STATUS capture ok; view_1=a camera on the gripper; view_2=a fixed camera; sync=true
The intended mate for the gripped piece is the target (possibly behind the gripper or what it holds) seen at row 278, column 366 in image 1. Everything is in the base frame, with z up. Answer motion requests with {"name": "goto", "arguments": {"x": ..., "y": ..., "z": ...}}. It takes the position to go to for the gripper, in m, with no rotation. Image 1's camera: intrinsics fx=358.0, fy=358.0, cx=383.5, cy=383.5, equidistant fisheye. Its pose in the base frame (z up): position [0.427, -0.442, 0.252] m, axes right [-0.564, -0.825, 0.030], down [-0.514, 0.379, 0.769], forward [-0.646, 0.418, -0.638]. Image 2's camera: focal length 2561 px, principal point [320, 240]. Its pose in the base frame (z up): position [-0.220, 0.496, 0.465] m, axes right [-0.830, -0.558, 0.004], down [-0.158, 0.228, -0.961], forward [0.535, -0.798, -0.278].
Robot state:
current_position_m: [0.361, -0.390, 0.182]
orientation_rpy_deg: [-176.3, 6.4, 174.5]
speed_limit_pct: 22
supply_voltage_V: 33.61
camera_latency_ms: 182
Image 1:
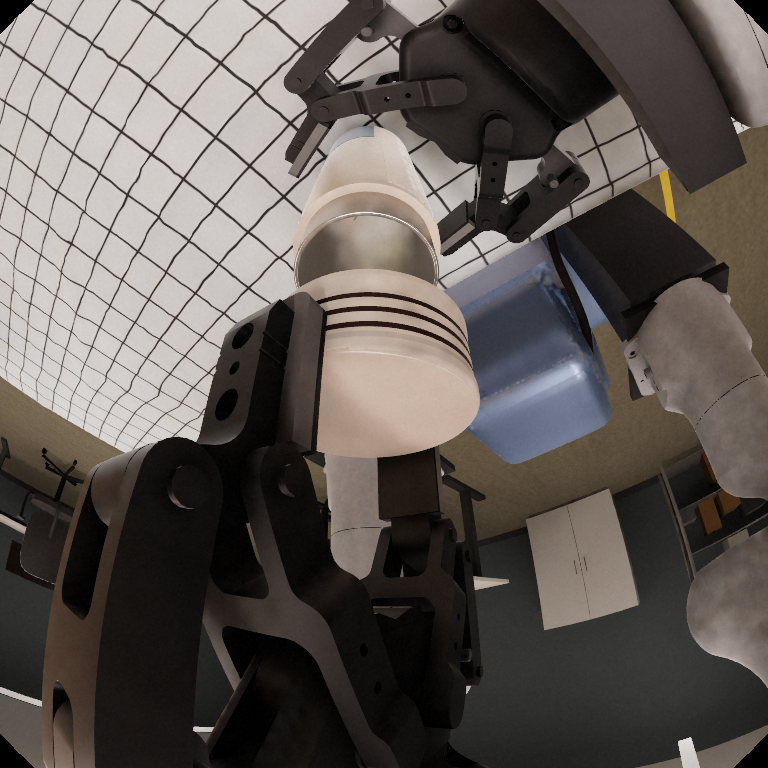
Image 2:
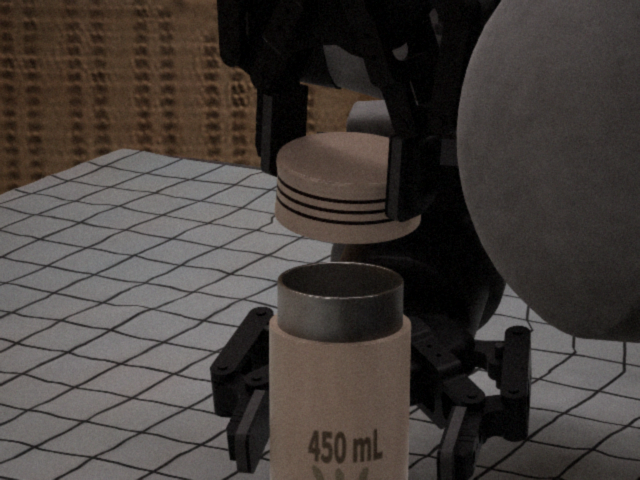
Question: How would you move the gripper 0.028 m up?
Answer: {"name": "goto", "arguments": {"x": 0.361, "y": -0.390, "z": 0.210}}
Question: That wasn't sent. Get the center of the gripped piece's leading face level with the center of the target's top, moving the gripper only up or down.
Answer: {"name": "goto", "arguments": {"x": 0.361, "y": -0.390, "z": 0.152}}
